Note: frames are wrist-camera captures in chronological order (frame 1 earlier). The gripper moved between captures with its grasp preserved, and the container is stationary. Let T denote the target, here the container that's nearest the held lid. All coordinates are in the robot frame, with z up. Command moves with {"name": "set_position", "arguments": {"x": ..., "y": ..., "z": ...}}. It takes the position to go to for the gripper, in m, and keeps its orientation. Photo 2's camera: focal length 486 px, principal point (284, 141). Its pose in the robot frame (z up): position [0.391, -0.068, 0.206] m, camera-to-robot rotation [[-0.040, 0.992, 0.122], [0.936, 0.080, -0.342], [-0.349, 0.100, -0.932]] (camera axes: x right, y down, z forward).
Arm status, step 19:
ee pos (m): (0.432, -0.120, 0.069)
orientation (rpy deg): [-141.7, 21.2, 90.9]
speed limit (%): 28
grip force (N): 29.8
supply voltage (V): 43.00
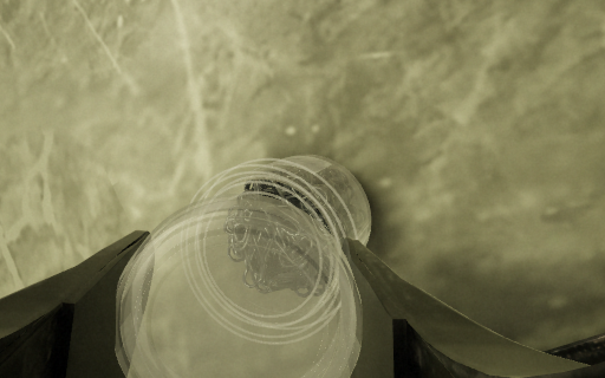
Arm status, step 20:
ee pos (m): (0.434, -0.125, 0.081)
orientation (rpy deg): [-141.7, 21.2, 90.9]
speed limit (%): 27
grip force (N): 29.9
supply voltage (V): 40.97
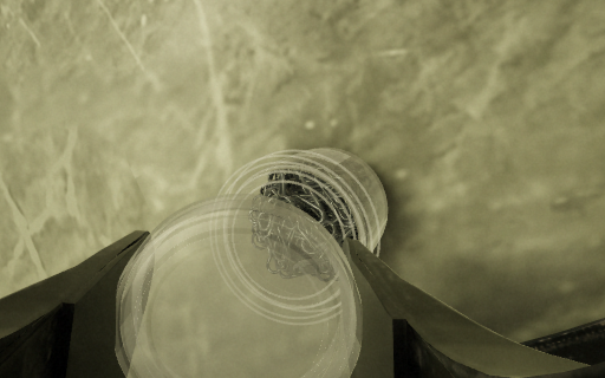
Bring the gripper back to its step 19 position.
{"name": "set_position", "arguments": {"x": 0.432, "y": -0.120, "z": 0.069}}
